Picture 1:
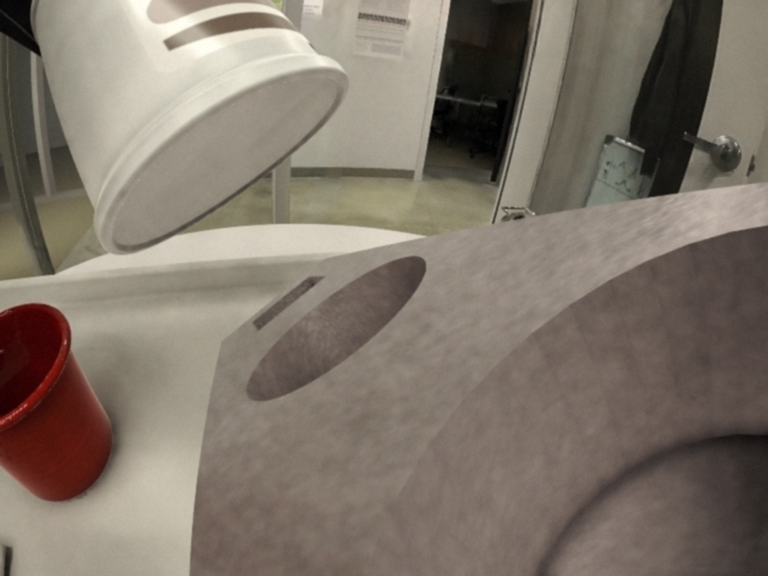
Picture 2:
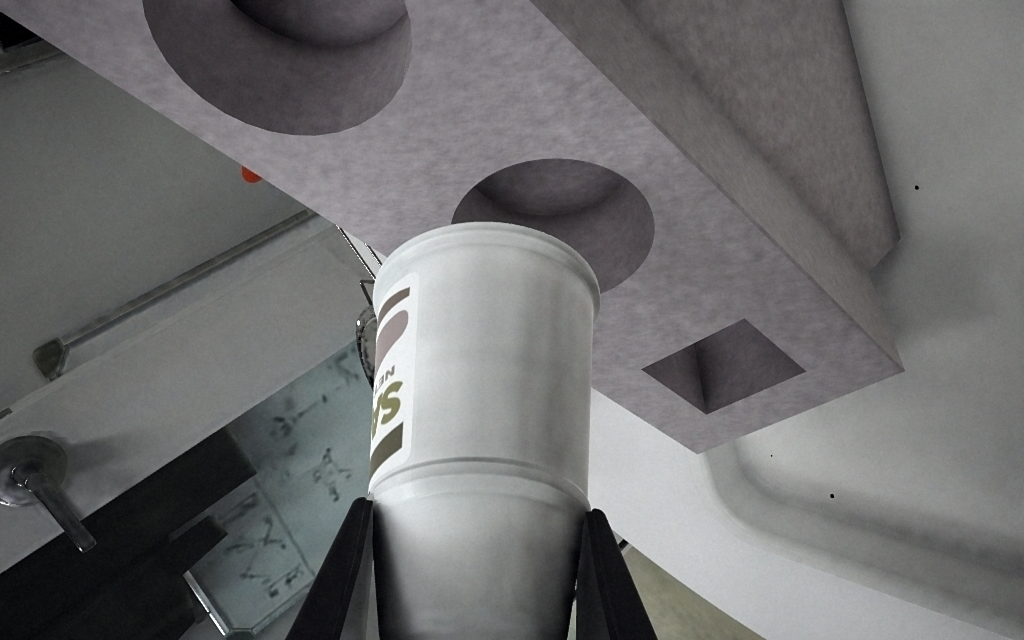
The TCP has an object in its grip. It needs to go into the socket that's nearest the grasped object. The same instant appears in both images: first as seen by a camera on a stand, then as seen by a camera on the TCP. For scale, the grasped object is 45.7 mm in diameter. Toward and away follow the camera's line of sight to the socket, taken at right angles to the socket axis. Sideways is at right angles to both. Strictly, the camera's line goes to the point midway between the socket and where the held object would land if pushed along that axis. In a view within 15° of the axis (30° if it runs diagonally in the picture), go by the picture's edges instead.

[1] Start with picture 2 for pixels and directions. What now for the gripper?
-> Move the object 14.6 mm right and 18.3 mm farther from the camera. Then guide it straight in.
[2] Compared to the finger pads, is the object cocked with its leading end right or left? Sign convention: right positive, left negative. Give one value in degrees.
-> -1
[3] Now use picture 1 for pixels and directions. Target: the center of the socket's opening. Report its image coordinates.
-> (331, 321)
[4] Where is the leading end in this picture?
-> (230, 169)
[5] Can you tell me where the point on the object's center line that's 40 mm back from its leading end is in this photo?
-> (133, 13)
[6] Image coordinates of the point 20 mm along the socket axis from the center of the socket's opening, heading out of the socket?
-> (278, 251)
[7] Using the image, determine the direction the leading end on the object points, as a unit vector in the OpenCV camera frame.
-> [0.55, 0.80, 0.24]
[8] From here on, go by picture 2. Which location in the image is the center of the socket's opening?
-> (551, 238)
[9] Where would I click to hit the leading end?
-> (487, 299)
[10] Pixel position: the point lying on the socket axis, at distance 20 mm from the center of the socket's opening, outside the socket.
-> (554, 299)
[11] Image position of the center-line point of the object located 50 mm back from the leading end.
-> (480, 534)
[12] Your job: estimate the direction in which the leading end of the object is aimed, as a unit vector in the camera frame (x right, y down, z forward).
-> [0.00, -0.79, 0.61]
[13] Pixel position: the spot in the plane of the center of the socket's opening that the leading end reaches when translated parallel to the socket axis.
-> (490, 183)
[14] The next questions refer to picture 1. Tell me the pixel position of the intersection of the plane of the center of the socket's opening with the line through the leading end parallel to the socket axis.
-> (358, 344)
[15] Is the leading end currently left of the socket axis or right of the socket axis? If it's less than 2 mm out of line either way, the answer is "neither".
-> neither
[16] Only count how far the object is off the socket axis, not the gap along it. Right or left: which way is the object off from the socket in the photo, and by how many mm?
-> Right, 1.6 mm
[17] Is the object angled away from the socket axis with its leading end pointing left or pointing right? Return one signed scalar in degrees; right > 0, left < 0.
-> -1
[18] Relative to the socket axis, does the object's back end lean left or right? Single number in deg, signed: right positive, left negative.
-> 1
